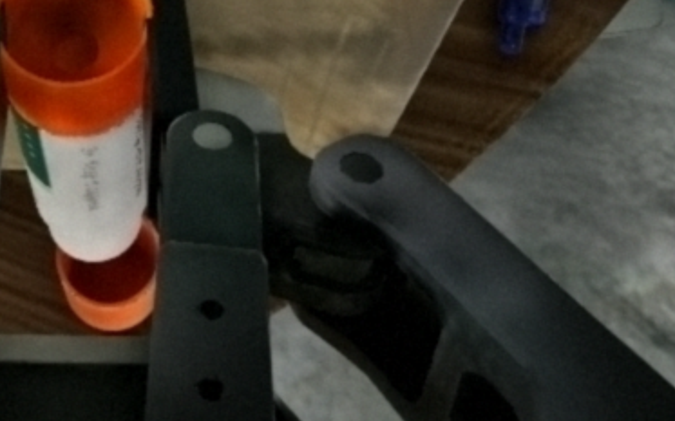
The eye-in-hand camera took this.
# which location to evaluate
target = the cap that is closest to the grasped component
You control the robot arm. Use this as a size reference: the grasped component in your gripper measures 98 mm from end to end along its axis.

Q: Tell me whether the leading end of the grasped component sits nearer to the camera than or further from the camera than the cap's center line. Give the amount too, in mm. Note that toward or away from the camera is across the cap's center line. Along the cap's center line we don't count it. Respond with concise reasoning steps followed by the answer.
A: Lower end at (94, 214), cap at (109, 253)
Gap along the axis ≈ 5.1 mm
Pushed straight in, it lands at (95, 220)
Its miss has a component of 34.0 px further from the camera
Scale that way ≈ 3.97 px/mm
Offset = 34.0 / 3.97 = 8.6 mm
Final answer: 8.6 mm further
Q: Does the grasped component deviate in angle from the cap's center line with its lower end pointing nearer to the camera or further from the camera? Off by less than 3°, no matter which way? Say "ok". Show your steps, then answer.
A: Lower end at (94, 214)
50 mm back along its center line: (85, 134)
If it were straight, that would be at (81, 130)
The difference has a component of 3.8 px nearer to the camera
At about 4.56 px/mm, that's 3.8 / 4.56 = 0.8 mm
Its upper end leans asin(0.8 / 50) = 1° that way, so its lower end points further from the camera
Final answer: ok
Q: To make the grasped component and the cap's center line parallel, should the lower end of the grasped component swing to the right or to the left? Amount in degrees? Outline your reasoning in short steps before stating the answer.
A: Lower end at (94, 214)
50 mm back along its center line: (85, 134)
If it were straight, that would be at (81, 130)
The difference has a component of 3.2 px to the right
At about 4.93 px/mm, that's 3.2 / 4.93 = 0.6 mm
Its upper end leans asin(0.6 / 50) = 1° that way, so its lower end points to the left
Final answer: 1° right
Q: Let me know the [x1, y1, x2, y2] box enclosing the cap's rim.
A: [61, 206, 156, 302]
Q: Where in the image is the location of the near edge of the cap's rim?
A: (116, 303)
